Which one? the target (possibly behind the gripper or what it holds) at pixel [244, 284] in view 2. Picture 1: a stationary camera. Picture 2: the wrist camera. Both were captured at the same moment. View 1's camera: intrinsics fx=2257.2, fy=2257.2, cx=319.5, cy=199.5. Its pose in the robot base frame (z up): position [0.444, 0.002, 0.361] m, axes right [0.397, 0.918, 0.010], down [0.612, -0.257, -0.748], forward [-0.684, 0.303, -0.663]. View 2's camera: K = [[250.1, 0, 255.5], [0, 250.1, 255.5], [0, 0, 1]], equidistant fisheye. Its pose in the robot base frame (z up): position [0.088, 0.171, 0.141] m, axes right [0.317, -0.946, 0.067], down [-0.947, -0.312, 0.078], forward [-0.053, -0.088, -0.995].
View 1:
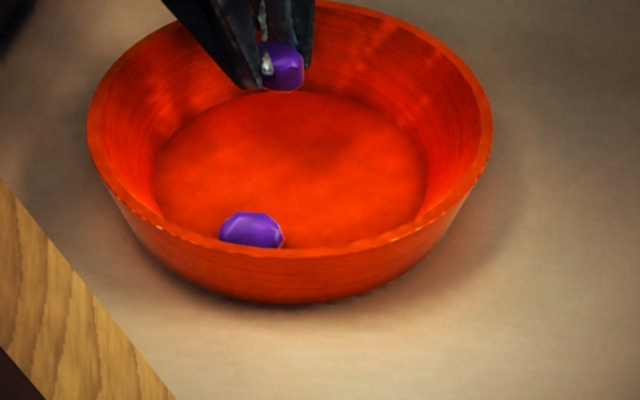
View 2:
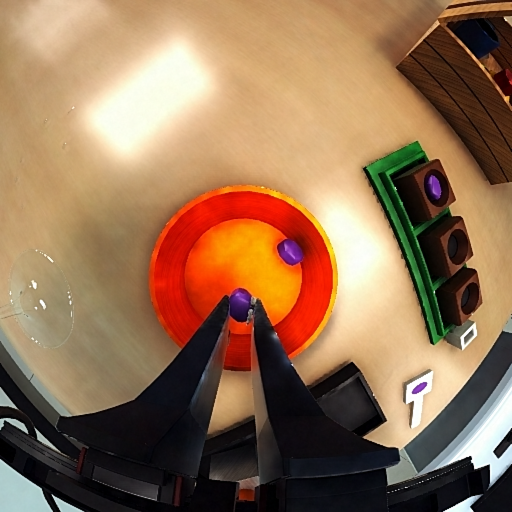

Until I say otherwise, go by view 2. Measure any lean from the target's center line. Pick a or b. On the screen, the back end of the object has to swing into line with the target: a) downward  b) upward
b
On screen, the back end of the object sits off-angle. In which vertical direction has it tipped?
Down
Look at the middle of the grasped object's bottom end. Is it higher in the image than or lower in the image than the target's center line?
Lower
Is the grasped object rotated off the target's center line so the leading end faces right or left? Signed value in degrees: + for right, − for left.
5
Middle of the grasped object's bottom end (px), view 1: (276, 83)
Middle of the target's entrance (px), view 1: (290, 119)
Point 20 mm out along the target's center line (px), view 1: (290, 52)
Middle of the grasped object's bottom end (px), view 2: (241, 301)
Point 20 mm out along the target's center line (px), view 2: (245, 294)
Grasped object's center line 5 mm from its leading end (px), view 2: (240, 305)
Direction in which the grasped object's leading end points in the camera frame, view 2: [0.02, -0.22, 0.98]
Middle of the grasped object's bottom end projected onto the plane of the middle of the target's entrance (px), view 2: (241, 298)
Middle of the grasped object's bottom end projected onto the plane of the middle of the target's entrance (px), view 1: (276, 103)
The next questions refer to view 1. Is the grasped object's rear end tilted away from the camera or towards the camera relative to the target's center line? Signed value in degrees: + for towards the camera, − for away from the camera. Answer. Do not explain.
-9
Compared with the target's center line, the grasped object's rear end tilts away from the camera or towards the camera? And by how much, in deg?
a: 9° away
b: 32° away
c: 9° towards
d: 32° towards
a
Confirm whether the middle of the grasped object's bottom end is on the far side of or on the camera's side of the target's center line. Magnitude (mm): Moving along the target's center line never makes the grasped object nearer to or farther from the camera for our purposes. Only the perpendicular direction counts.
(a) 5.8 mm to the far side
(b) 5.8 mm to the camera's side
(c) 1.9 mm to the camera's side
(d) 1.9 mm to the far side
a
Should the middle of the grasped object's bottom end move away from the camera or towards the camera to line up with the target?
Towards
